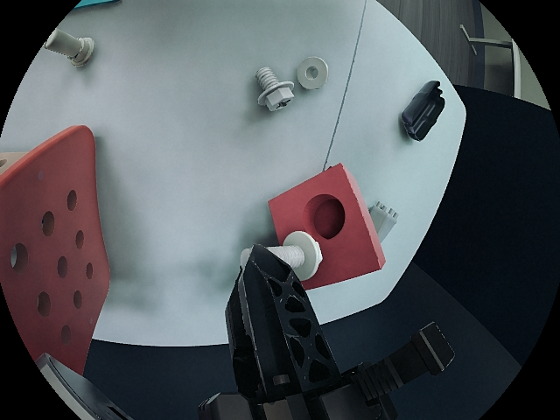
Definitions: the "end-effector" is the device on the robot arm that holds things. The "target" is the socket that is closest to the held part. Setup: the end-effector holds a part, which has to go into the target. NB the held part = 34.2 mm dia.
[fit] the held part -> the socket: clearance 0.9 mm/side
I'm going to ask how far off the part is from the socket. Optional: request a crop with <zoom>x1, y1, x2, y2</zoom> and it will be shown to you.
<zoom>230, 140, 430, 340</zoom>
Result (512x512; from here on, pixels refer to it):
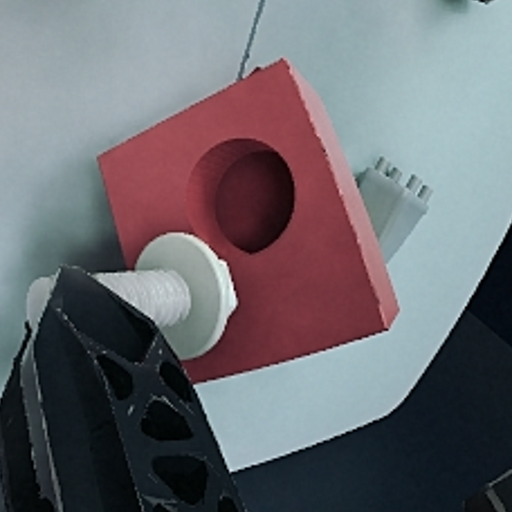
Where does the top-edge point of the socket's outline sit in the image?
(238, 138)
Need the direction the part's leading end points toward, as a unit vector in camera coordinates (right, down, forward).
[0.75, 0.07, 0.65]
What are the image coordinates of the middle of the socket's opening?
(237, 196)
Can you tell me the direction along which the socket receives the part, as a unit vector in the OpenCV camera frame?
[0.56, 0.12, 0.82]
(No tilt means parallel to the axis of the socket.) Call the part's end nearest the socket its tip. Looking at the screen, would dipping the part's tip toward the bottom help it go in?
Yes
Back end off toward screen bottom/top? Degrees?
Toward screen bottom, 2°
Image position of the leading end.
(205, 292)
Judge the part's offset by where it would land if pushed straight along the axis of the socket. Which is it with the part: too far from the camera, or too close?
Too far from the camera, 4.3 mm.
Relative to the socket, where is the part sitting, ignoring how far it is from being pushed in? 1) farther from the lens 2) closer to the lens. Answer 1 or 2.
1
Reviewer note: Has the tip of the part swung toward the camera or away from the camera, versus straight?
The tip has swung 15° toward the camera.
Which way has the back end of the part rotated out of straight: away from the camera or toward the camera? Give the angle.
Away from the camera, 15°
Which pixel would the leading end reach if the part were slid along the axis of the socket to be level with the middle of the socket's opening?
(221, 290)
